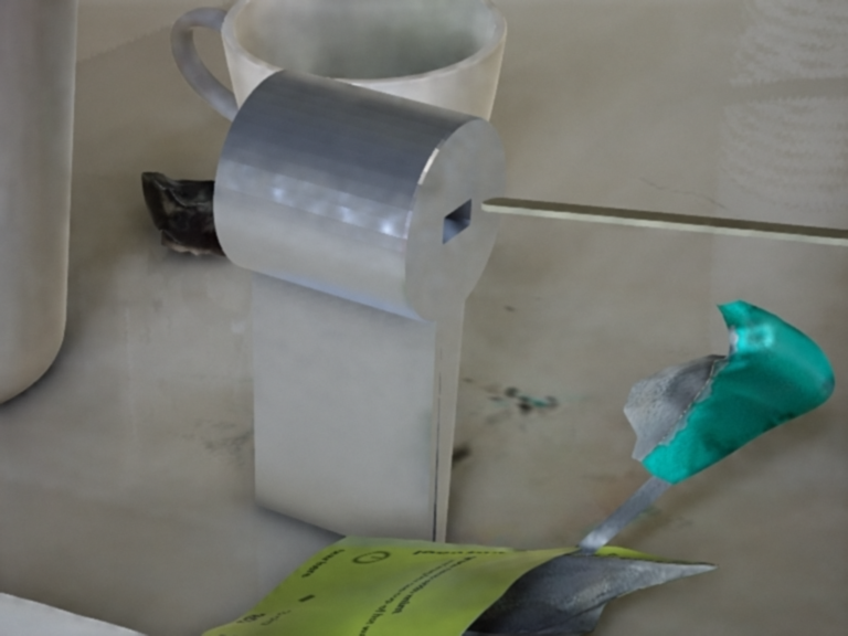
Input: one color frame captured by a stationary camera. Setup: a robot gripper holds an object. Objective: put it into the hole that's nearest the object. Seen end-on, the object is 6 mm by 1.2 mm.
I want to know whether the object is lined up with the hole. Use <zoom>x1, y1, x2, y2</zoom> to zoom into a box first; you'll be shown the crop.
<zoom>390, 100, 630, 340</zoom>
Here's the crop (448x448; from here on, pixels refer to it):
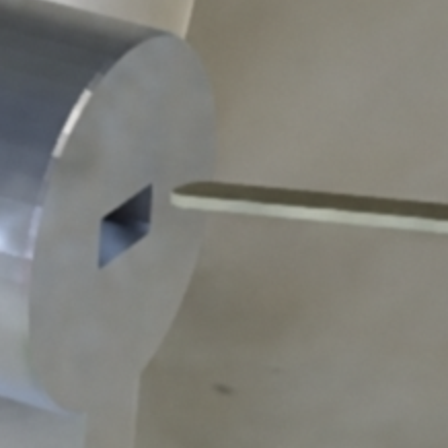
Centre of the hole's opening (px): (125, 226)
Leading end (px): (178, 192)
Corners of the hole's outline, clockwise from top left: (100, 219), (152, 182), (149, 232), (97, 270)
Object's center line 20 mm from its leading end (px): (372, 211)
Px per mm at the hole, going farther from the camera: 4.5
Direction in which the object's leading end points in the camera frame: [-0.85, -0.11, 0.51]
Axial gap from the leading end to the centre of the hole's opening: 5.6 mm
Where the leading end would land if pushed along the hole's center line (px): (125, 178)
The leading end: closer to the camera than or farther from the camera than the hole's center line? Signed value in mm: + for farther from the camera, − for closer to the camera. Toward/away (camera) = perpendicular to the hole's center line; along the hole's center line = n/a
-2.9
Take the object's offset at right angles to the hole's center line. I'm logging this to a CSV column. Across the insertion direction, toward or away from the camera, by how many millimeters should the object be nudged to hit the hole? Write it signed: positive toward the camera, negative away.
-2.9
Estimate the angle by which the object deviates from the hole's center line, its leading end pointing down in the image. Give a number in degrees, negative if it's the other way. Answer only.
9
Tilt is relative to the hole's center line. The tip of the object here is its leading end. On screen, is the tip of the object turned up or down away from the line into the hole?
down
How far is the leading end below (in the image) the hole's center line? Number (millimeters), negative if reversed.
-4.2
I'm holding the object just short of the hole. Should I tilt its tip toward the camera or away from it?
Toward the camera.
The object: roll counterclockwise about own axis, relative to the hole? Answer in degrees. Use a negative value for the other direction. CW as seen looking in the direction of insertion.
-8
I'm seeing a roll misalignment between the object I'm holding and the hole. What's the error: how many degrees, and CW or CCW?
8° CW
